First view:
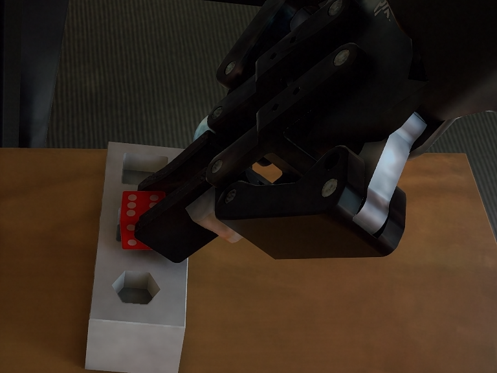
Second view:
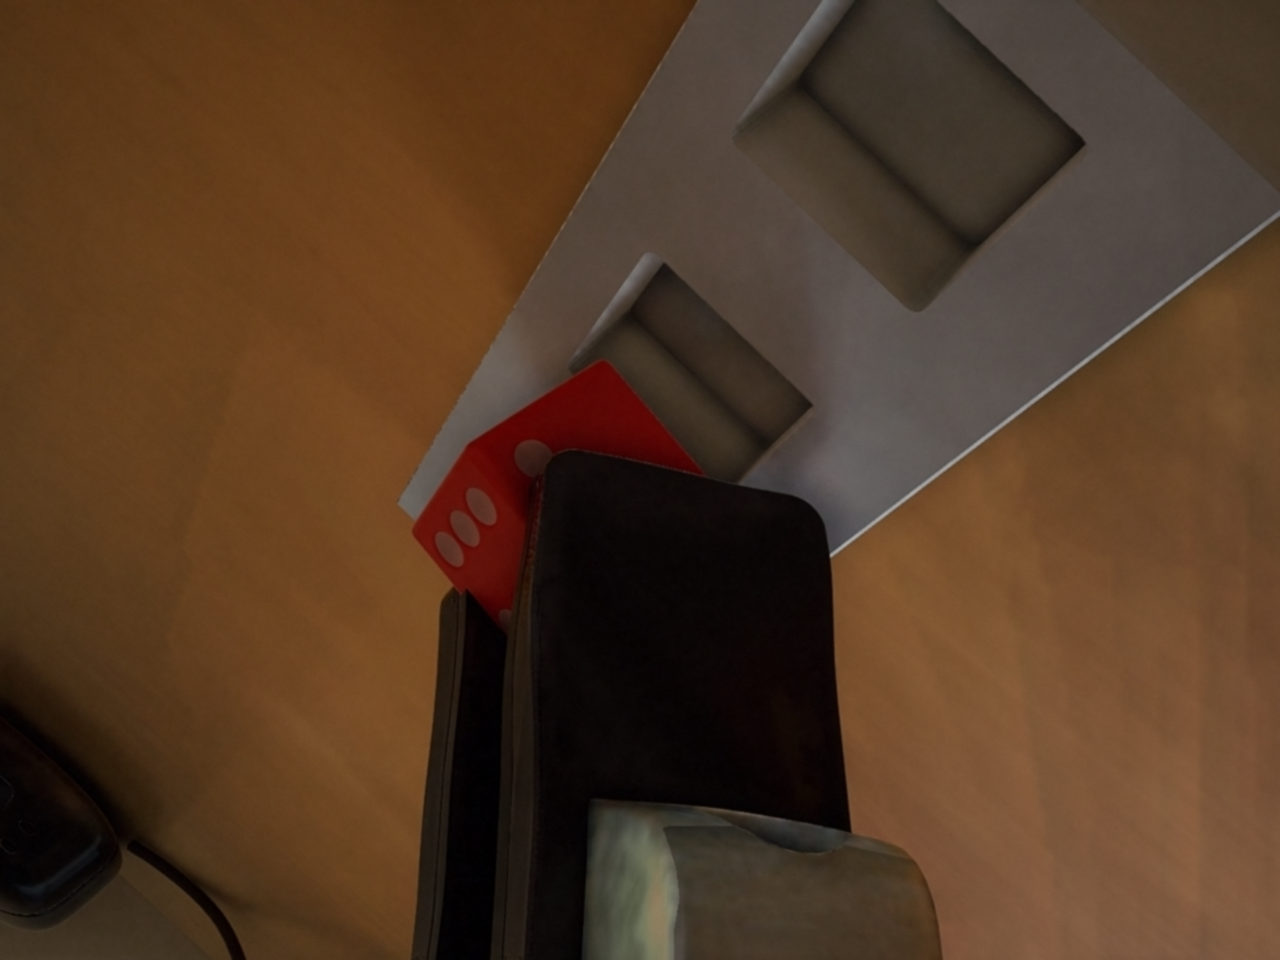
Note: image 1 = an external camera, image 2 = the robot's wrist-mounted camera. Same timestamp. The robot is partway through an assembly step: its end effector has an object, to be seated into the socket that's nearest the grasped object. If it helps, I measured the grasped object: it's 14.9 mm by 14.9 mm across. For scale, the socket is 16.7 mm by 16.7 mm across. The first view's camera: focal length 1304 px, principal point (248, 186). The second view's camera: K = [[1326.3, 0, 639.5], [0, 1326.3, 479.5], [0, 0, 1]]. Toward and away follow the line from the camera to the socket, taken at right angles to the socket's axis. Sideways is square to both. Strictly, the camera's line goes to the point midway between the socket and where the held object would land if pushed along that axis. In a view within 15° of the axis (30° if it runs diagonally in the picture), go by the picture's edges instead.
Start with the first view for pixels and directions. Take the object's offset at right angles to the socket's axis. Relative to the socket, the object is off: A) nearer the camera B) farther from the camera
A
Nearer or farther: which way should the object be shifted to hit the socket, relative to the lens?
Farther
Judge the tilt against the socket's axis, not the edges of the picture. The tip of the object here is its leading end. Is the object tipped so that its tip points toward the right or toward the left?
Its tip points toward the right.
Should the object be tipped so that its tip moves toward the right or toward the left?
Its tip should move toward the left.
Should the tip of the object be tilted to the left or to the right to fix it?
The tip should be tilted to the left.
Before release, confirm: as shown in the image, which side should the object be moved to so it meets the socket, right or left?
Left
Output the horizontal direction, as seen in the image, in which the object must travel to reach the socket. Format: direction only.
left
